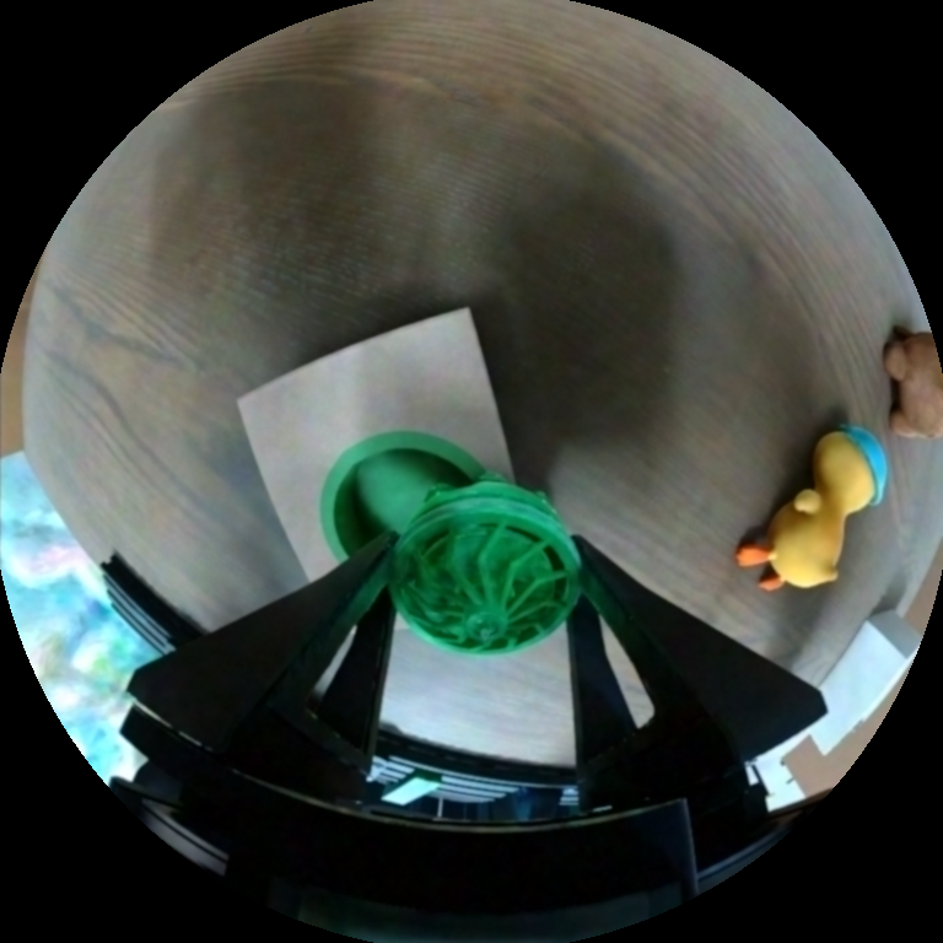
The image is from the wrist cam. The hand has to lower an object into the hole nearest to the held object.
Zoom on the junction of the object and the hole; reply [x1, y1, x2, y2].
[300, 310, 790, 800]
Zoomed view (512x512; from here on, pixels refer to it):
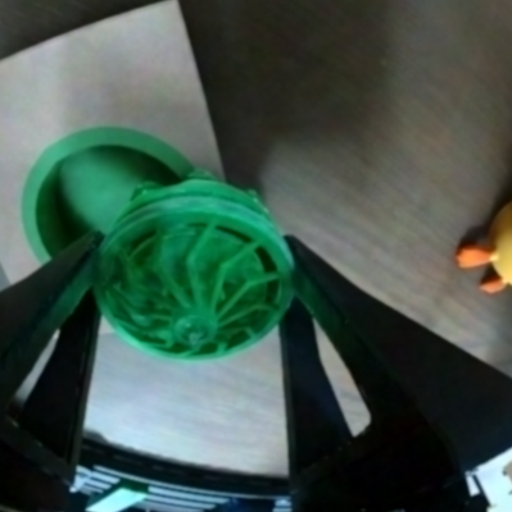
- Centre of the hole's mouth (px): [113, 227]
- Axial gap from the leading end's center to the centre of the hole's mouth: 1.9 mm
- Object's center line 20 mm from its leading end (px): [193, 288]
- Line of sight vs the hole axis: 29°
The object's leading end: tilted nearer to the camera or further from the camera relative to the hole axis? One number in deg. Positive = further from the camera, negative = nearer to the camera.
-3
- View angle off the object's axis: 32°
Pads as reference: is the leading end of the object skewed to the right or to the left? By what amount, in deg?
0°
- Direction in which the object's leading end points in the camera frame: [0.03, -0.33, 0.94]
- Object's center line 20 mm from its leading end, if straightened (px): [193, 285]
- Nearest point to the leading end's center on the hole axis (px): [111, 230]
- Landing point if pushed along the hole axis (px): [193, 243]
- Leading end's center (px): [193, 246]
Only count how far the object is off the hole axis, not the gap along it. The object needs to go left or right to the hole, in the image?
Left
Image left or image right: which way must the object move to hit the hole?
Image left
